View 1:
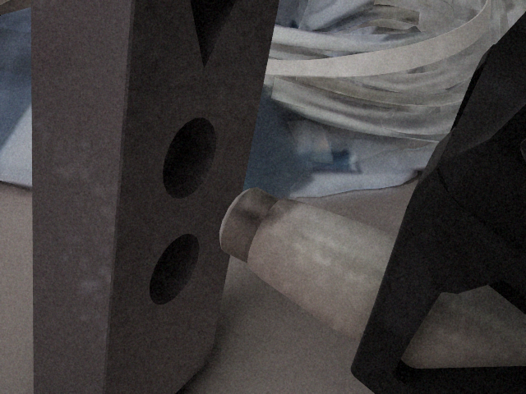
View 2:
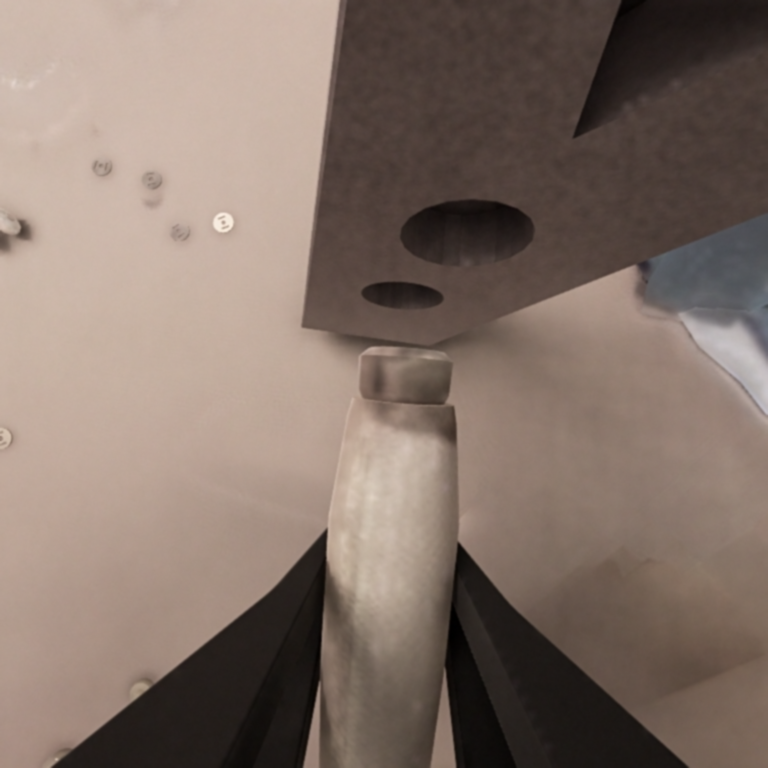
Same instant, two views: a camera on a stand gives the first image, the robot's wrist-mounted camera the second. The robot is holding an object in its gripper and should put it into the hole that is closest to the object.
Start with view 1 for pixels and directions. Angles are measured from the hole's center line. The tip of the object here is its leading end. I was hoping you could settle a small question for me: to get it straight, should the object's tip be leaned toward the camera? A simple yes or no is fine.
No
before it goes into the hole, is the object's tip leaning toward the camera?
yes
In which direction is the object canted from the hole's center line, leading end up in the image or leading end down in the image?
Up
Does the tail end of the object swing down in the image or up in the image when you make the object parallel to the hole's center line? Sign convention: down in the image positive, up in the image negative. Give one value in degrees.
-3
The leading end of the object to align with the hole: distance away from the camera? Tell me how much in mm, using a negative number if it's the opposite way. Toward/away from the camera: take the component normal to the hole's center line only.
3
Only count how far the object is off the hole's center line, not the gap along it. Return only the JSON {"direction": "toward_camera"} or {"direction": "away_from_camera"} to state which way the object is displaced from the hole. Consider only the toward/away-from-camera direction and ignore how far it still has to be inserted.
{"direction": "toward_camera"}
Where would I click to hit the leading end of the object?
(235, 217)
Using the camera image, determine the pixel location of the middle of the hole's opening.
(191, 158)
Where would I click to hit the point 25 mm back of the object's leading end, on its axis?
(306, 252)
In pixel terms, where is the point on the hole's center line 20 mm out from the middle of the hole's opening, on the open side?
(240, 178)
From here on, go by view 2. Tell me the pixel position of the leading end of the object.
(406, 351)
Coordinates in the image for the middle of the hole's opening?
(464, 239)
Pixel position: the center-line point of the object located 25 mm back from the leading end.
(398, 454)
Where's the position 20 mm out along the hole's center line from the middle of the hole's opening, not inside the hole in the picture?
(458, 326)
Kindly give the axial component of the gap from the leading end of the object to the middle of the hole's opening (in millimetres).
25
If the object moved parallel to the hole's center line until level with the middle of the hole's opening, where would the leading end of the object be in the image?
(415, 249)
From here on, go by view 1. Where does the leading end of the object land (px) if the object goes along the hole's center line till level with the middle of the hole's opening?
(172, 189)
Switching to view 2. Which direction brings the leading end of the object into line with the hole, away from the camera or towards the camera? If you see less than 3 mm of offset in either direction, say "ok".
Towards
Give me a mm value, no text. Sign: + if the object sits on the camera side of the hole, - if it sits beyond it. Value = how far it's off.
-5
